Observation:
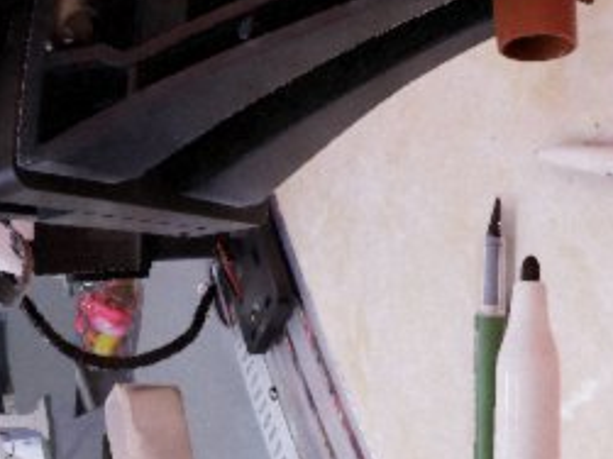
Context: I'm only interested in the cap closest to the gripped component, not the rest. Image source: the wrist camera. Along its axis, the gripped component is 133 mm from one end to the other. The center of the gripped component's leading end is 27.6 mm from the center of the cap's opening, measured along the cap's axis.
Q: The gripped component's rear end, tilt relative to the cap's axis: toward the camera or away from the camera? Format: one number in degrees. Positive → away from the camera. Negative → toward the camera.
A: -2
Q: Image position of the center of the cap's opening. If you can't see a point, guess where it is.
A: [538, 48]
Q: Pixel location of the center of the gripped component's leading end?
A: [530, 255]
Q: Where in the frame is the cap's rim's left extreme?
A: [502, 50]
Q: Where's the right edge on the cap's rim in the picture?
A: [573, 46]
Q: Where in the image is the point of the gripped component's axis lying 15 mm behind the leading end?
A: [528, 374]
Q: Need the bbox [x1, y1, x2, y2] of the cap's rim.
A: [502, 34, 573, 60]
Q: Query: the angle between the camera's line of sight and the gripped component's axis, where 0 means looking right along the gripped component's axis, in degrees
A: 83°
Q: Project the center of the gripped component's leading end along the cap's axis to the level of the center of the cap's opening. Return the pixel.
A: [517, 49]
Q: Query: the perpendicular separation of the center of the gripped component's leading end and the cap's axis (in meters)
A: 0.0027 m
